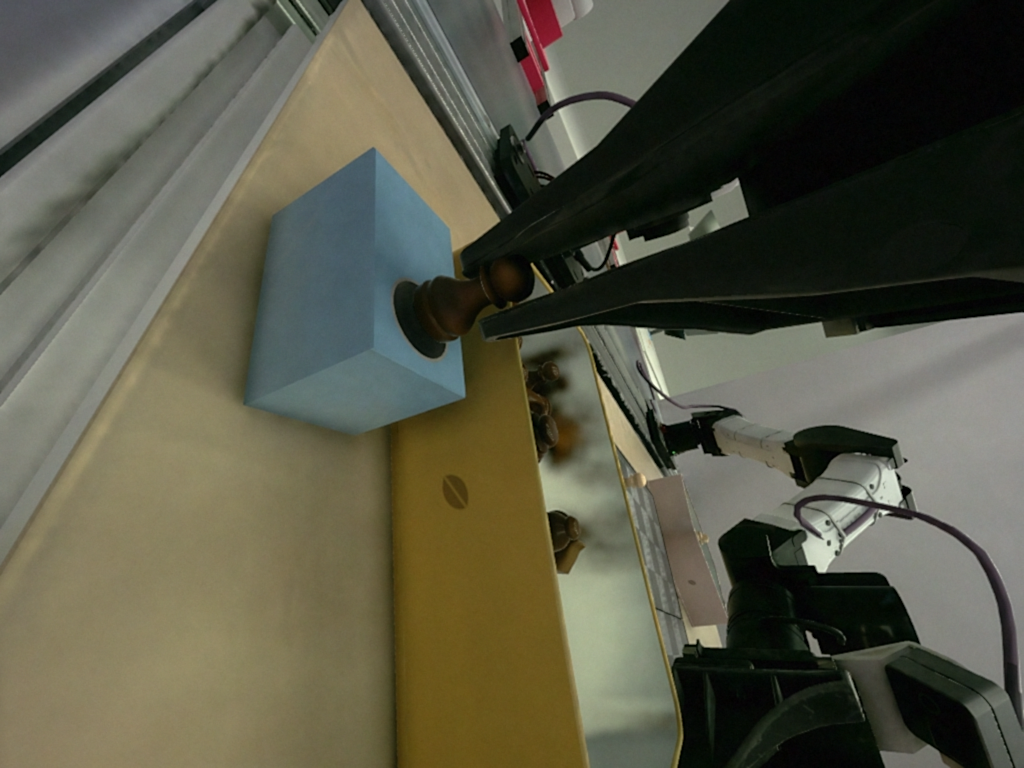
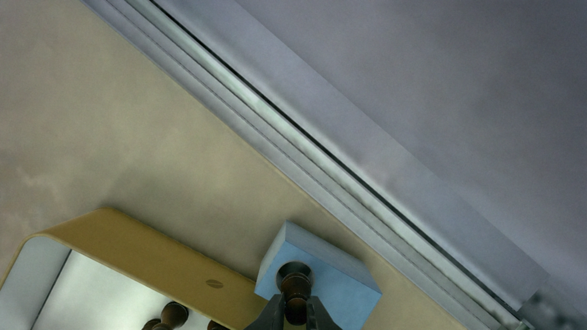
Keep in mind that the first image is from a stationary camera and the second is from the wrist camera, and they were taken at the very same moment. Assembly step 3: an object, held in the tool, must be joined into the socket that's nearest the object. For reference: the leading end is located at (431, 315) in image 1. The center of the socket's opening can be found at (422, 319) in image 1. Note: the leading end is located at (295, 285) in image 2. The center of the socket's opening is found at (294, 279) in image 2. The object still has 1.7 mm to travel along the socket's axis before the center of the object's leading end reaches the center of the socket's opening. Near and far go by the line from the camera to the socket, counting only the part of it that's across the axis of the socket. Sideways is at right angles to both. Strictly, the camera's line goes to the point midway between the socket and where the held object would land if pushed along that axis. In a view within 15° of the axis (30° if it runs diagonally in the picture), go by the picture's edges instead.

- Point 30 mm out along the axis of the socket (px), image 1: (529, 271)
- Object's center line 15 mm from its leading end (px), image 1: (481, 291)
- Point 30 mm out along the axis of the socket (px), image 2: (295, 313)
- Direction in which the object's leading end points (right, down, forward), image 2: [-0.02, -0.09, 1.00]
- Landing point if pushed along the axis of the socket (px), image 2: (295, 283)
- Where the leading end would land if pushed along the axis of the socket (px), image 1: (426, 317)
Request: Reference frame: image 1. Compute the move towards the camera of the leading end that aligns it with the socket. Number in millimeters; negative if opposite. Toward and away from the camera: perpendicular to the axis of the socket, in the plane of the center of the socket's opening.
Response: 2.4
